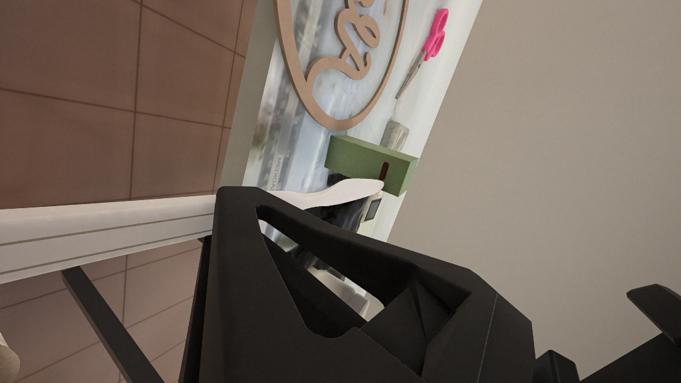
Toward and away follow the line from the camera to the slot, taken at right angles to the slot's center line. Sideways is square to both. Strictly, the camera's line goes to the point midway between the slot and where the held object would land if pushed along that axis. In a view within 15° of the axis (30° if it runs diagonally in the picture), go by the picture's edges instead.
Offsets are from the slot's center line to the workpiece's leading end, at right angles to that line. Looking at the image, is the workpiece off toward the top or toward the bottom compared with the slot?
It's off toward the bottom of the image.
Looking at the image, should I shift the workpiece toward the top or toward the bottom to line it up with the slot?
Shift it toward the top of the image.
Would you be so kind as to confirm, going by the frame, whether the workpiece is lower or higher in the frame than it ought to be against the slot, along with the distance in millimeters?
Lower, 10.4 mm
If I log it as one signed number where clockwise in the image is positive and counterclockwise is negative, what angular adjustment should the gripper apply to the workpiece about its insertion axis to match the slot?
-13°
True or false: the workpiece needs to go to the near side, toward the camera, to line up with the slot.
True
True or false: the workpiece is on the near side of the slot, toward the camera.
False
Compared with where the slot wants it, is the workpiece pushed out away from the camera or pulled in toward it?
Pushed out
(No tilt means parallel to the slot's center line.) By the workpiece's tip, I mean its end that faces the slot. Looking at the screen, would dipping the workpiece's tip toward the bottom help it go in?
No
